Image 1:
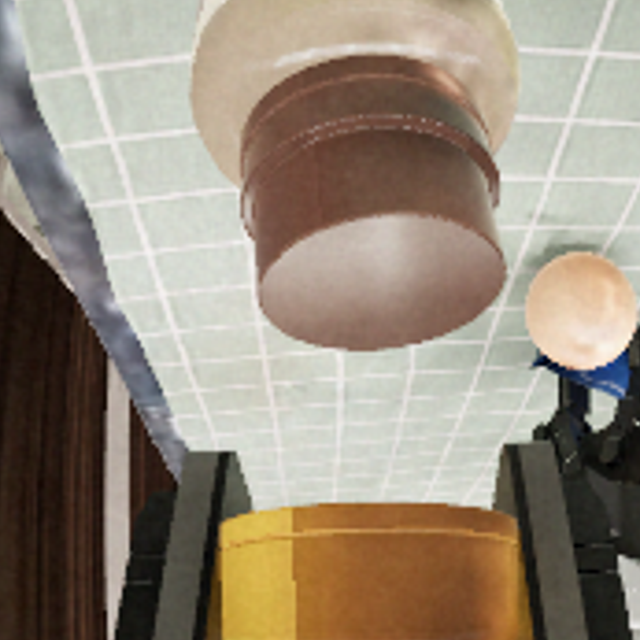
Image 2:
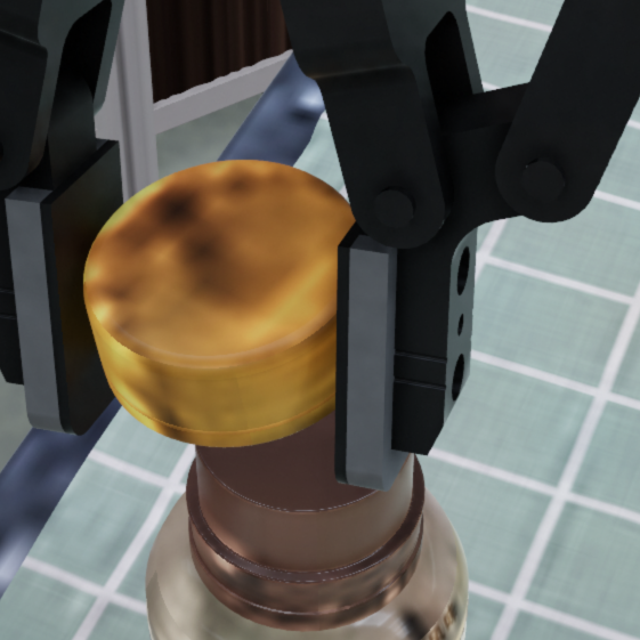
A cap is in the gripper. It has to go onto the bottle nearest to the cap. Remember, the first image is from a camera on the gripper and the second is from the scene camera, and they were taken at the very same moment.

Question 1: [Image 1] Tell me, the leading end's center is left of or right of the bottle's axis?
Left

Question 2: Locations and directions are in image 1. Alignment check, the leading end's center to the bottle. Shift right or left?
Right

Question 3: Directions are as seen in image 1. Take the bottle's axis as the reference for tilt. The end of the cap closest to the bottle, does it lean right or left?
It leans right.

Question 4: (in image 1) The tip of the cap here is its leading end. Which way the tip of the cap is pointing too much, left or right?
It points too much to the right.

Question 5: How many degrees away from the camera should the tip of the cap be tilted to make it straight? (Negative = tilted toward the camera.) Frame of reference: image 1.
6°

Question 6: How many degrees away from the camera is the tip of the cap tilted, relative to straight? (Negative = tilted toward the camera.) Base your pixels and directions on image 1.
-6°

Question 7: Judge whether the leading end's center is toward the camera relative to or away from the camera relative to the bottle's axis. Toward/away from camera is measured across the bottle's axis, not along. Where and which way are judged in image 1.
Away

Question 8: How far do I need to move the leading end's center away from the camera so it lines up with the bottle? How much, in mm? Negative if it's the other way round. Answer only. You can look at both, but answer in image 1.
-11

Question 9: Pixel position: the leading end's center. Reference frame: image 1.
(369, 528)

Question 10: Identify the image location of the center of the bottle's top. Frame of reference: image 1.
(383, 293)

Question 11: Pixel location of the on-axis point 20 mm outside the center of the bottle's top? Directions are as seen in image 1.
(402, 426)

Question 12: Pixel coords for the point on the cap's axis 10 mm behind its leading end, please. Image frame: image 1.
(370, 602)

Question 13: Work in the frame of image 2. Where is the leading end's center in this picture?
(241, 334)

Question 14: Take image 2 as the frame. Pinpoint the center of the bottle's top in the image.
(304, 424)

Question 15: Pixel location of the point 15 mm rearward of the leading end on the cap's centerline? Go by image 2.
(224, 263)

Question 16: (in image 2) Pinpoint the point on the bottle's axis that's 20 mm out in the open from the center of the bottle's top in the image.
(304, 335)

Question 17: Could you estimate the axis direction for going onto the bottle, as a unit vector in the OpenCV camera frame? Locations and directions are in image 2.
[-0.01, 0.71, 0.70]

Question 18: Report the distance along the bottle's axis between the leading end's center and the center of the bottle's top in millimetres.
30 mm

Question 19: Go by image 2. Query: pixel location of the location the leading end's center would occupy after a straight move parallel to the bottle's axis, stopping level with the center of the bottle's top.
(246, 469)

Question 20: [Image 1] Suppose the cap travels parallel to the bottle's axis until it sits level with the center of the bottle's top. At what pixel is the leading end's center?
(347, 338)

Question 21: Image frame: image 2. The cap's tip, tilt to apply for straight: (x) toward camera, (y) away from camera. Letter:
x
